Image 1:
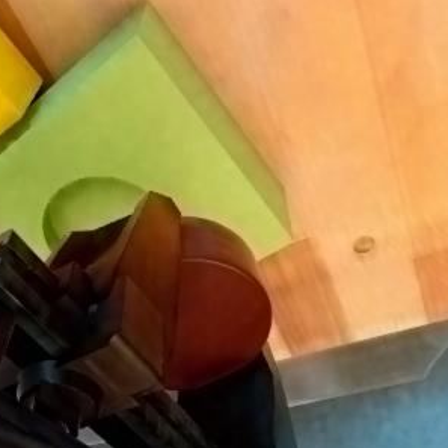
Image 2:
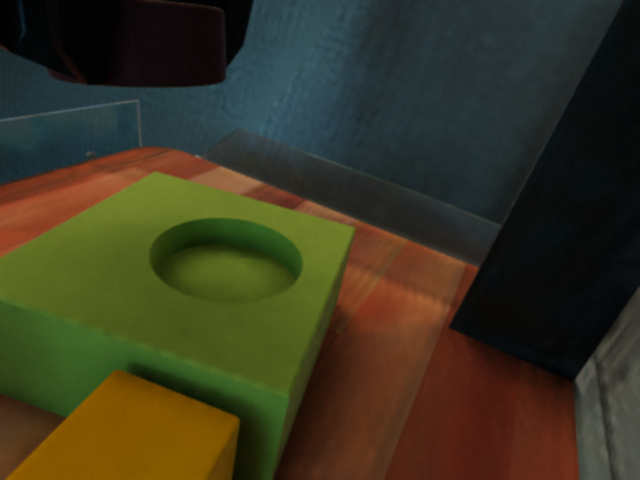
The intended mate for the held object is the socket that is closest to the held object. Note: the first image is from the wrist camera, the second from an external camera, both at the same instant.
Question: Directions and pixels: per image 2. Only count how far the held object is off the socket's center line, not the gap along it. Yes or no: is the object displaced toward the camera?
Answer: No
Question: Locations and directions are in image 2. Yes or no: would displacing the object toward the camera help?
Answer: Yes
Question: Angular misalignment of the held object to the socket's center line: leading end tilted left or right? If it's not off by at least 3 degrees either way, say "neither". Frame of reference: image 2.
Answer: right
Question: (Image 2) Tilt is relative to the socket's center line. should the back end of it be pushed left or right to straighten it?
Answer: right
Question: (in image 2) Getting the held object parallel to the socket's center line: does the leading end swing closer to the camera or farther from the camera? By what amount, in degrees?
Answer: farther, 6.3 degrees
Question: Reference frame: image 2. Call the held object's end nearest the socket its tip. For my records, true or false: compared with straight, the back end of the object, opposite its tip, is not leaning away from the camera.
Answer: False
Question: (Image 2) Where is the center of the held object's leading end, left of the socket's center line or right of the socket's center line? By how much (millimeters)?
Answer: left, 23.3 mm
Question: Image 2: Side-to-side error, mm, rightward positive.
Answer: -23.3 mm
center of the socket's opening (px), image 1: (106, 234)
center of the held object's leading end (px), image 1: (175, 286)
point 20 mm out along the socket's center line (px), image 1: (96, 274)
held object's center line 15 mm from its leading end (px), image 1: (181, 327)
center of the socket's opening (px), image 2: (229, 254)
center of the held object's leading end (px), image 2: (142, 77)
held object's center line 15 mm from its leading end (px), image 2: (135, 9)
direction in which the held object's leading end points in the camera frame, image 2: [-0.06, 0.90, 0.43]
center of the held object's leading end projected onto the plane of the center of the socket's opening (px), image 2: (145, 222)
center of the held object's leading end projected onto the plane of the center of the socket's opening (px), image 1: (182, 197)
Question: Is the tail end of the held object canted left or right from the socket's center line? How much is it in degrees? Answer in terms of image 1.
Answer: right, 7.5 degrees
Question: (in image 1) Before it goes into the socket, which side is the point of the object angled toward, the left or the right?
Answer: It's angled toward the left.
